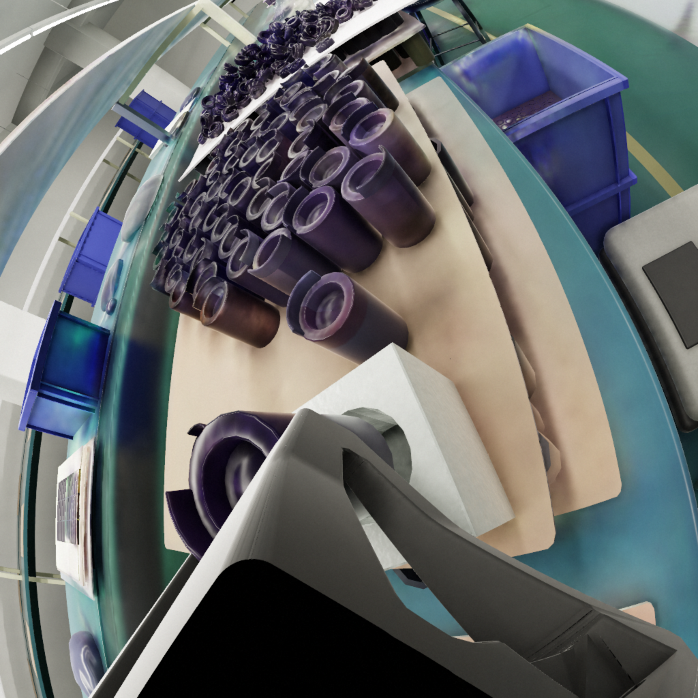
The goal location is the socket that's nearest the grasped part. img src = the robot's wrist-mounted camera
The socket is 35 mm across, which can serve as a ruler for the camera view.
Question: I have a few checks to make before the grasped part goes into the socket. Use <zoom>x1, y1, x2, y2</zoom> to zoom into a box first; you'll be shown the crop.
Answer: <zoom>100, 160, 530, 590</zoom>
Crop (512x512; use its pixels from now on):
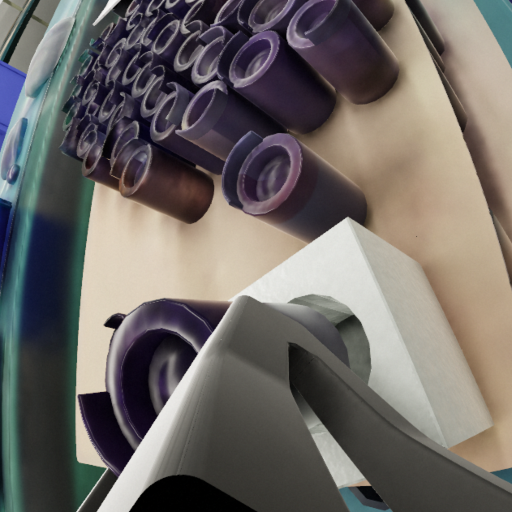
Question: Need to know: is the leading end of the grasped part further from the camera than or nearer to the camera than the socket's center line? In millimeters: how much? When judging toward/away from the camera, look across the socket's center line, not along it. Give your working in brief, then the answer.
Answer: Leading end at [290, 366], socket at [306, 364]
Gap along the axis ≈ 3.8 mm
Pushed straight in, it lands at [300, 367]
Its miss has a component of 5.7 px further from the camera
Scale that way ≈ 3.31 px/mm
Offset = 5.7 / 3.31 = 1.7 mm
Answer: Further, 1.7 mm
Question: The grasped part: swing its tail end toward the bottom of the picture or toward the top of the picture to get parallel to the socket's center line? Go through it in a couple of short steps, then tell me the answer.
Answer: Leading end at [290, 366]
30 mm back along its center line: [212, 384]
If it were straight, that would be at [193, 354]
The difference has a component of 25.9 px toward the bottom of the picture
At about 5.33 px/mm, that's 25.9 / 5.33 = 4.9 mm
Its tail end leans asin(4.9 / 30) = 9° that way, so its leading end points toward the top of the picture
Answer: Up
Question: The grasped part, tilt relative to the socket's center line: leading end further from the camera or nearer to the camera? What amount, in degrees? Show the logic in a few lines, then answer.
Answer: Leading end at [290, 366]
30 mm back along its center line: [212, 384]
If it were straight, that would be at [193, 354]
The difference has a component of 19.1 px nearer to the camera
At about 3.56 px/mm, that's 19.1 / 3.56 = 5.4 mm
Its tail end leans asin(5.4 / 30) = 10° that way, so its leading end points further from the camera
Answer: Further, 10 degrees
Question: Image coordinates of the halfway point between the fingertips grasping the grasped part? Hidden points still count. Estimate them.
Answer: [222, 367]
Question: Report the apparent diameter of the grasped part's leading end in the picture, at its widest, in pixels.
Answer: 125 px
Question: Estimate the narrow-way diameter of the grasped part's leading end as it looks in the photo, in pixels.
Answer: 111 px
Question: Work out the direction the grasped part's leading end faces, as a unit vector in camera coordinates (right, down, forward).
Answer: [0.46, 0.17, 0.87]
